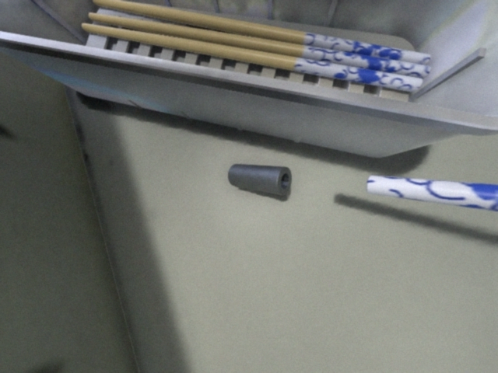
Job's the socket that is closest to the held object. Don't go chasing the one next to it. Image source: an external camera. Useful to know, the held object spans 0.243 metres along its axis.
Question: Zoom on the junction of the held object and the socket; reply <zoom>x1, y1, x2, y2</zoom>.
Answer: <zoom>198, 20, 498, 320</zoom>
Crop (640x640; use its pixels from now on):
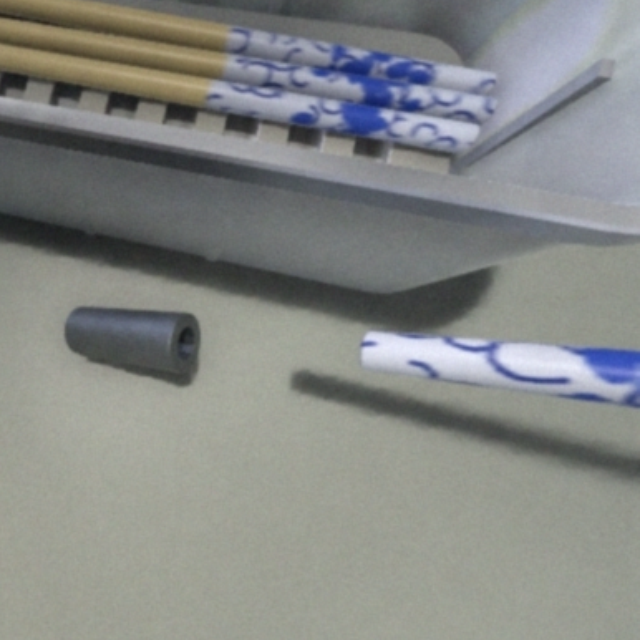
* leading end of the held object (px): [361, 349]
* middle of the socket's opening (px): [186, 343]
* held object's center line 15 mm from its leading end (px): [481, 362]
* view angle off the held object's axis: 85.1°
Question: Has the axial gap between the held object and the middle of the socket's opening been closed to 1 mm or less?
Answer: no
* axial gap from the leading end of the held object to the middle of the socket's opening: 32 mm
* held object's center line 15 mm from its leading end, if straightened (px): [481, 362]
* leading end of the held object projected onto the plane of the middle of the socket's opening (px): [197, 333]
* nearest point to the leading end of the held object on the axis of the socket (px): [355, 364]
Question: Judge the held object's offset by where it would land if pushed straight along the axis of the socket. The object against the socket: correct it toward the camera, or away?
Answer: toward the camera
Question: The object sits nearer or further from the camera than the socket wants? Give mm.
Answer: Further, 5 mm.
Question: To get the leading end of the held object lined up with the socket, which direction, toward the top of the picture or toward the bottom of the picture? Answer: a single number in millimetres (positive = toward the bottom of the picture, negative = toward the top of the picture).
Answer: 3
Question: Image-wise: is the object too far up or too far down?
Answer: Too far up
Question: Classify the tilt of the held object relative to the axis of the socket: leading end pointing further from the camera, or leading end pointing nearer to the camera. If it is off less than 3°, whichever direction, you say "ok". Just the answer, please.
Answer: ok
